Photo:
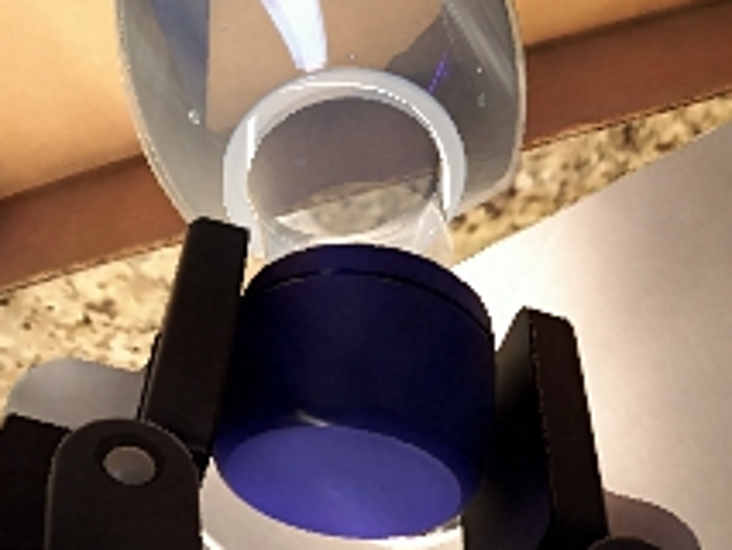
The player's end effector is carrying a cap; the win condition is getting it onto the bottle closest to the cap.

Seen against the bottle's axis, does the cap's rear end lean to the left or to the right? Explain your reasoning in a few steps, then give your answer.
Leading end at [366, 321]
20 mm back along its center line: [345, 470]
If it were straight, that would be at [386, 443]
The difference has a component of 46.1 px to the left
At about 9.44 px/mm, that's 46.1 / 9.44 = 4.9 mm
Its rear end leans asin(4.9 / 20) = 14° that way, so its leading end points to the right
=> Left

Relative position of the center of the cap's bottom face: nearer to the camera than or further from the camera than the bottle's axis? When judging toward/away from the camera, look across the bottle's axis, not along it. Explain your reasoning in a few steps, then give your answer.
Leading end at [366, 321], bottle at [359, 260]
Gap along the axis ≈ 7.9 mm
Pushed straight on, it lands at [359, 281]
Its miss has a component of 20.3 px further from the camera
Scale that way ≈ 6.52 px/mm
Offset = 20.3 / 6.52 = 3.1 mm
=> Further

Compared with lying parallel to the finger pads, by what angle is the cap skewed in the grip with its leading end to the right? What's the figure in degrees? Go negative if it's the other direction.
0

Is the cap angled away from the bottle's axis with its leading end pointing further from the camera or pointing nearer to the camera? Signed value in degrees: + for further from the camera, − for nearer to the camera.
-13

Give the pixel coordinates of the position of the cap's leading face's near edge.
[344, 237]

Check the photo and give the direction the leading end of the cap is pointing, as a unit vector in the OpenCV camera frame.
[0.15, -0.78, 0.61]

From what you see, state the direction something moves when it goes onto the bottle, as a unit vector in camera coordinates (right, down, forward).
[-0.06, -0.60, 0.80]

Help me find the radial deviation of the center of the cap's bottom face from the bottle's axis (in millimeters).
3.1 mm
